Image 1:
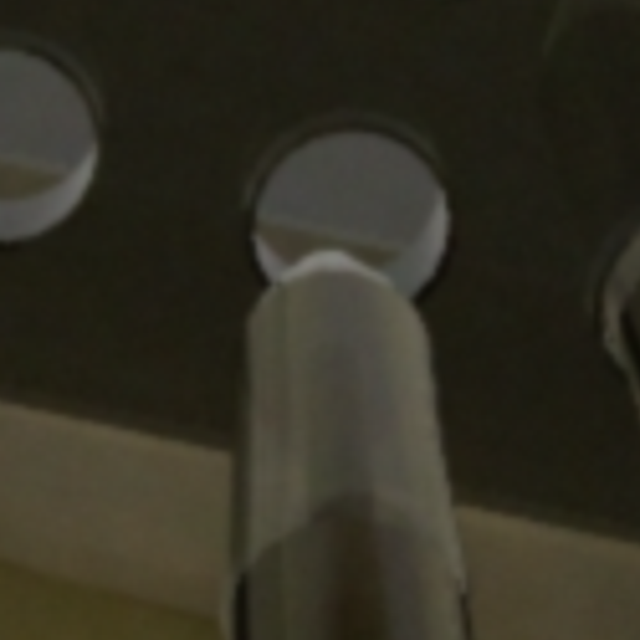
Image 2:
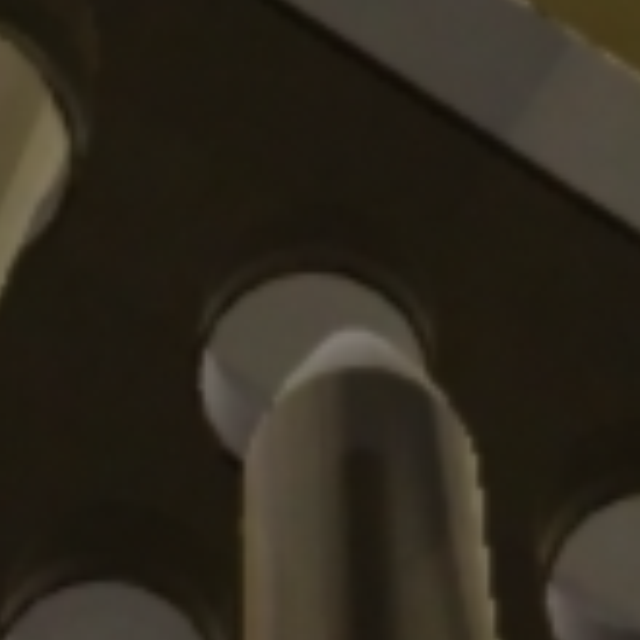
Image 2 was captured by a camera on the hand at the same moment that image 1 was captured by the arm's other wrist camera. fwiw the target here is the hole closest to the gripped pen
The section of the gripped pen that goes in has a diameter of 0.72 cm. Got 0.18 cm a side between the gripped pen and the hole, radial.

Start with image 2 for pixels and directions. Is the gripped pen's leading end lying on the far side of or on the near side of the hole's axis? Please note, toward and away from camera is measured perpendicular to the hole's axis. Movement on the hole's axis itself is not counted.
near side
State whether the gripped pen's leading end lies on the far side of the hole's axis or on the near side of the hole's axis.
near side
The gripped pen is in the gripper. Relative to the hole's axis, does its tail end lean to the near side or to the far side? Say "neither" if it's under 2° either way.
neither
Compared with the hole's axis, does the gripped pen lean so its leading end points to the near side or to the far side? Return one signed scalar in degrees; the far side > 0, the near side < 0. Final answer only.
-1
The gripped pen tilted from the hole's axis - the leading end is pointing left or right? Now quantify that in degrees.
left, 1°
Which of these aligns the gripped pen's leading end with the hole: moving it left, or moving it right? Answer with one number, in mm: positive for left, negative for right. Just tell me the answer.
2.0
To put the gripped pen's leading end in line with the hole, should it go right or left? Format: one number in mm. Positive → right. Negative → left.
-2.0
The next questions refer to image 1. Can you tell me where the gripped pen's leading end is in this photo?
(328, 278)
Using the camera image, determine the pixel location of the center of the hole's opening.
(351, 228)
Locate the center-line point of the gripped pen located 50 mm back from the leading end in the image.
(345, 591)
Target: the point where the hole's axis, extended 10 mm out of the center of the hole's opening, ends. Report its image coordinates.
(359, 280)
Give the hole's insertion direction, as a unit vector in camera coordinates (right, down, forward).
[0.03, -0.44, 0.90]
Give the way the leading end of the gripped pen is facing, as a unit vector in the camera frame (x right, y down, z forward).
[0.05, -0.43, 0.90]
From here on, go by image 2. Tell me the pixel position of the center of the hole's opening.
(313, 382)
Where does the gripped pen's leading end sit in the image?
(354, 360)
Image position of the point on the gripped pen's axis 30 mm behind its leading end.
(366, 585)
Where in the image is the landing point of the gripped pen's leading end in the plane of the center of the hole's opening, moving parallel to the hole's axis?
(355, 348)
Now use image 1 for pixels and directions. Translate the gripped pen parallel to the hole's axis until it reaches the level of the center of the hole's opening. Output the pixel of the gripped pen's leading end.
(326, 268)
